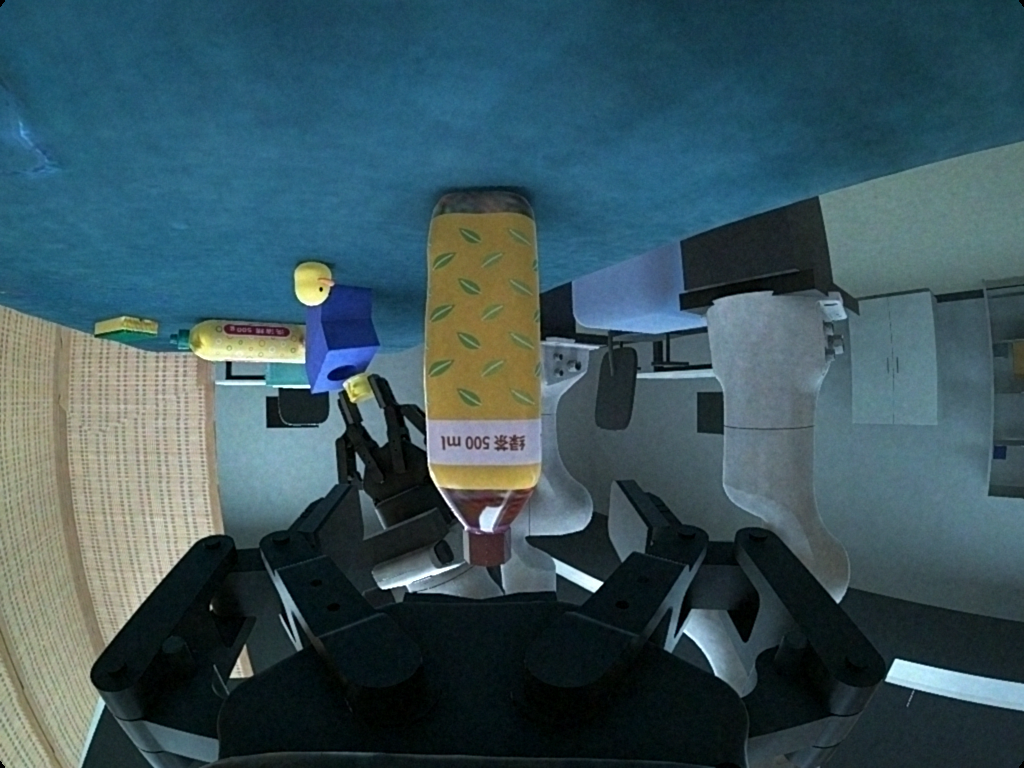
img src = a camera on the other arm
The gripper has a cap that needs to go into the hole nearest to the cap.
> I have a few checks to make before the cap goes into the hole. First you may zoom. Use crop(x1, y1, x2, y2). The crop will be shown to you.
crop(290, 320, 400, 430)
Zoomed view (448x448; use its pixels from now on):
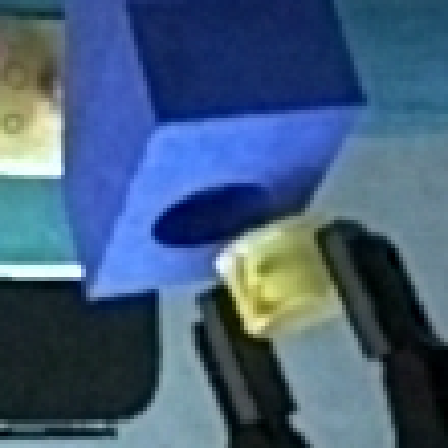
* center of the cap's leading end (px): (273, 239)
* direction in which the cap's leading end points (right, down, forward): [-0.43, -0.89, 0.12]
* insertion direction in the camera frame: [-0.40, -0.88, 0.27]
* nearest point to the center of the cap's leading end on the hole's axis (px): (221, 246)
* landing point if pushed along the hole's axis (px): (264, 209)
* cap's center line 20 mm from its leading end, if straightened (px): (294, 306)
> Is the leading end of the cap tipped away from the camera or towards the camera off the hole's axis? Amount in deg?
towards, 8.1°
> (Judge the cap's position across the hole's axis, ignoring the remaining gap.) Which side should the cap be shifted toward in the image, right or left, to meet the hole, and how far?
Left, 14.0 mm
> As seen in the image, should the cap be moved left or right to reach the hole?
Left
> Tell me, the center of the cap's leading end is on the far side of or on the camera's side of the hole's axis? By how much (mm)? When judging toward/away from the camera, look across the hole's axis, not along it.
Hard to tell from this view: somewhere between 3.0 mm to the camera's side and 8.0 mm to the far side. I'd look again from closer, or from another side.
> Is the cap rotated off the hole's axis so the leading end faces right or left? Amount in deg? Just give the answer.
left, 4.5°
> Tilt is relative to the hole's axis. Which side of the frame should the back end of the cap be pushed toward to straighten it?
Left
